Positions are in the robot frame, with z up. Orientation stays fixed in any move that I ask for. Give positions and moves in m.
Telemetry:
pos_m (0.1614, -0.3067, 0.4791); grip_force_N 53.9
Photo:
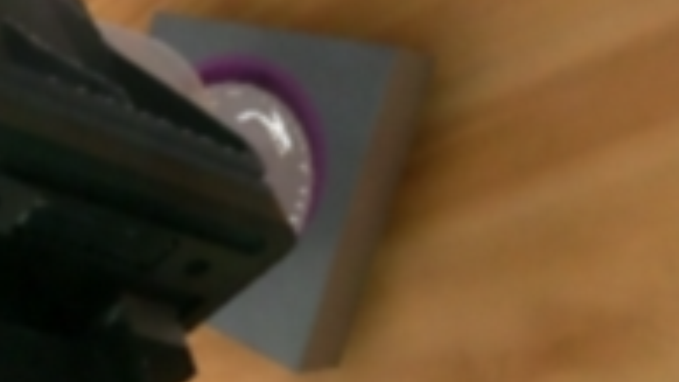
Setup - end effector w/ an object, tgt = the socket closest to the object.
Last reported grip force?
53.9 N
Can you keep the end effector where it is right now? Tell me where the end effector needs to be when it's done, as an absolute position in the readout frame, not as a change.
(0.1614, -0.3067, 0.4791)
